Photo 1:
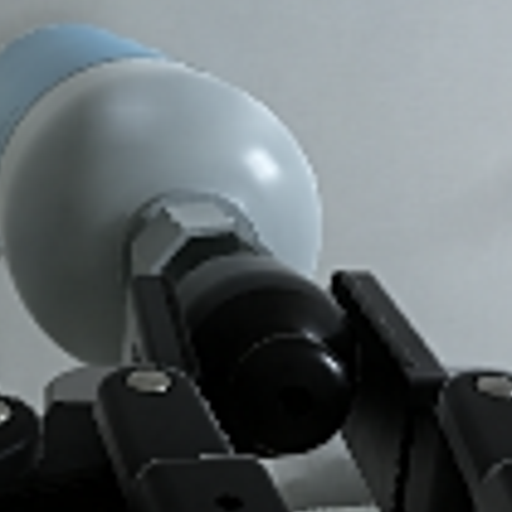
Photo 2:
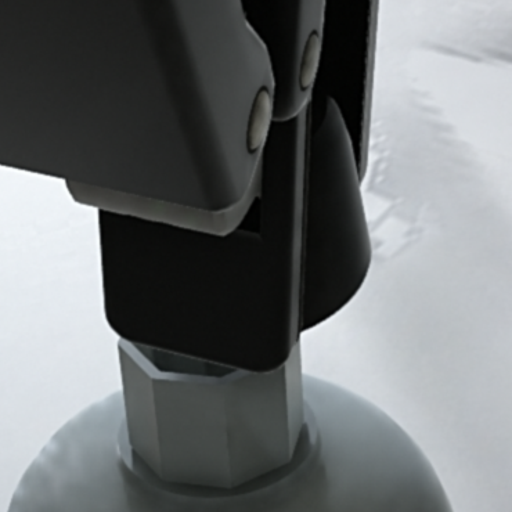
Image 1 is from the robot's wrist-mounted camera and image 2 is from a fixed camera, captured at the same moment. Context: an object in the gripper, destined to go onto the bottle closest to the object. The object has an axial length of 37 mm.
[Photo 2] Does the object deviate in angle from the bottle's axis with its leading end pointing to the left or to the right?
right
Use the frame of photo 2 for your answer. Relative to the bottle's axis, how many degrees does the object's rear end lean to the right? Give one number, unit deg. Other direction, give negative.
-9
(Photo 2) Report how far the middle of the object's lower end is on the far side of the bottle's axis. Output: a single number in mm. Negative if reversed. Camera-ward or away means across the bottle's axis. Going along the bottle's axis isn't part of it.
+0.3
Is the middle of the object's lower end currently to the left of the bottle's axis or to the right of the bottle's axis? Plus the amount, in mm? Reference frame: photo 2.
right, 6.8 mm
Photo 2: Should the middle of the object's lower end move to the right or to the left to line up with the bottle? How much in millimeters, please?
left, 6.8 mm
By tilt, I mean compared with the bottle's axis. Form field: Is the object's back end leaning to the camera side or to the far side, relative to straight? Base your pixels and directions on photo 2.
The back end leans 3° to the camera side.
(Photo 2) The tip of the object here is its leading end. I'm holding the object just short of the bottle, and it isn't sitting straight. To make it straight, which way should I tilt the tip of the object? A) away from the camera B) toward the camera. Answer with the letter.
B
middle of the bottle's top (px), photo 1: (214, 287)
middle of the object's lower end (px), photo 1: (240, 337)
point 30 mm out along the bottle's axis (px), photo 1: (271, 351)
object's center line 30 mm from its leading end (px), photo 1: (283, 387)
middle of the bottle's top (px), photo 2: (208, 330)
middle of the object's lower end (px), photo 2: (260, 275)
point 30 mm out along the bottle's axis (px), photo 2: (190, 115)
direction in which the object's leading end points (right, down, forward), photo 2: [0.22, 0.77, 0.60]
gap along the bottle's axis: 7.3 mm
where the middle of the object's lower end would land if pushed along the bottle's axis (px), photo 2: (263, 325)
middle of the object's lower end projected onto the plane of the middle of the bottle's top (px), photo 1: (228, 322)
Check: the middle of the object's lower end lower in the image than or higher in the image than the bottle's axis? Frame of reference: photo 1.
lower
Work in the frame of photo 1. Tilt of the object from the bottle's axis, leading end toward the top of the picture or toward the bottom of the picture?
down
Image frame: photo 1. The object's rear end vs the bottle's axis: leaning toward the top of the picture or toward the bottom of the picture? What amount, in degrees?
up, 7°
